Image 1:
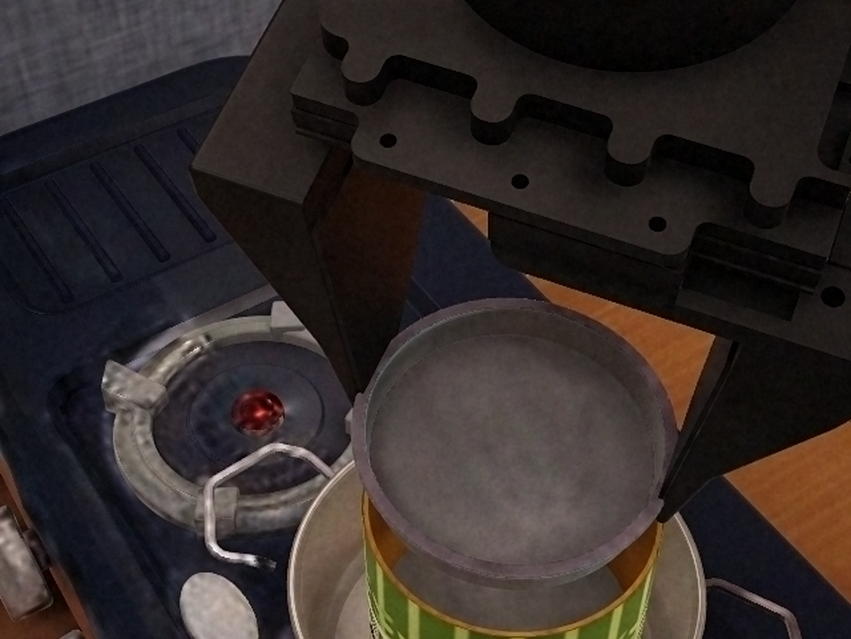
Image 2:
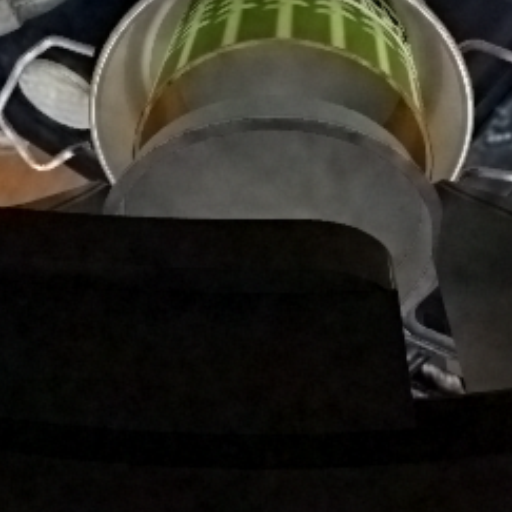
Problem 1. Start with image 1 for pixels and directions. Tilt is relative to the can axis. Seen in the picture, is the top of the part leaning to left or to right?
right
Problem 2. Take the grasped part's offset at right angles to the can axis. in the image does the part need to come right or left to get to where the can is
right
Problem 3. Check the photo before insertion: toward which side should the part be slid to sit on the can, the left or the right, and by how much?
The right, 1 mm
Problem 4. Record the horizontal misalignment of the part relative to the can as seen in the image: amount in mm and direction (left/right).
1 mm left
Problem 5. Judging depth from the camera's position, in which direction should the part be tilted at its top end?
Away from the camera's position
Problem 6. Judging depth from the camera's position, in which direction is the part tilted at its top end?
Toward the camera's position
